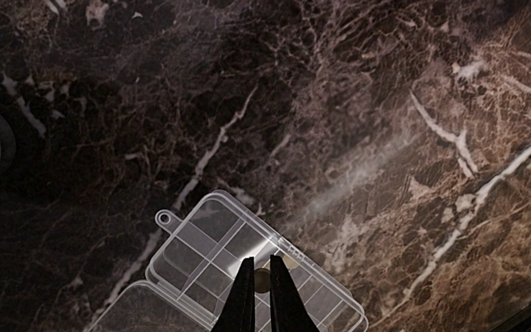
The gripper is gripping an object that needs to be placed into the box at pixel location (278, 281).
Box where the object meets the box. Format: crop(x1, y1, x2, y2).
crop(170, 160, 330, 320)
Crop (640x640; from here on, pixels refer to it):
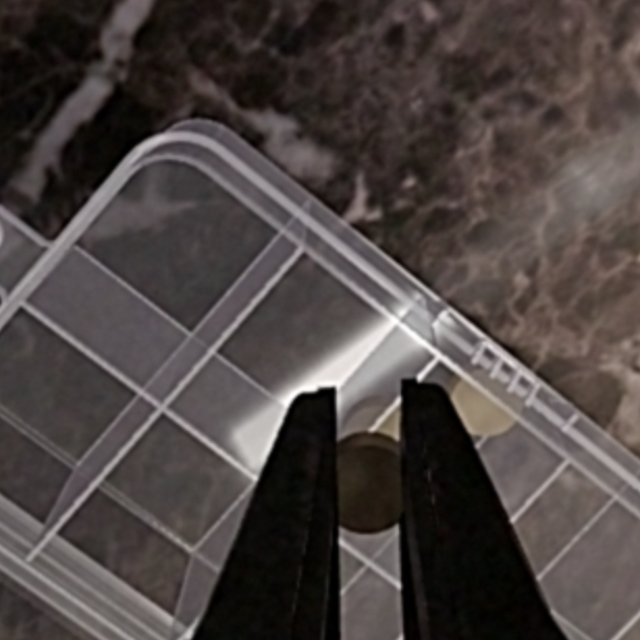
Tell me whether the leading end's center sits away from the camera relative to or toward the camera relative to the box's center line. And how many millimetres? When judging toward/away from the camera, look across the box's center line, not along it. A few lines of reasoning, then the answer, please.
Leading end at (367, 466), box at (434, 484)
Gap along the axis ≈ 9.5 mm
Pushed straight in, it lands at (366, 419)
Its miss has a component of 71.0 px toward the camera
Scale that way ≈ 6.44 px/mm
Offset = 71.0 / 6.44 = 11.0 mm
Answer: Toward, 11.0 mm
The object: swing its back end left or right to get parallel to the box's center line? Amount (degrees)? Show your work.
Leading end at (367, 466)
10 mm back along its center line: (368, 525)
If it were straight, that would be at (368, 526)
The difference has a component of 0.1 px left
At about 8.61 px/mm, that's 0.1 / 8.61 = 0.0 mm
Its back end leans asin(0.0 / 10) = 0° that way
Answer: 0°
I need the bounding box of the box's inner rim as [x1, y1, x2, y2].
[302, 359, 566, 605]
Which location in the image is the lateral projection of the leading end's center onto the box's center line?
(441, 536)
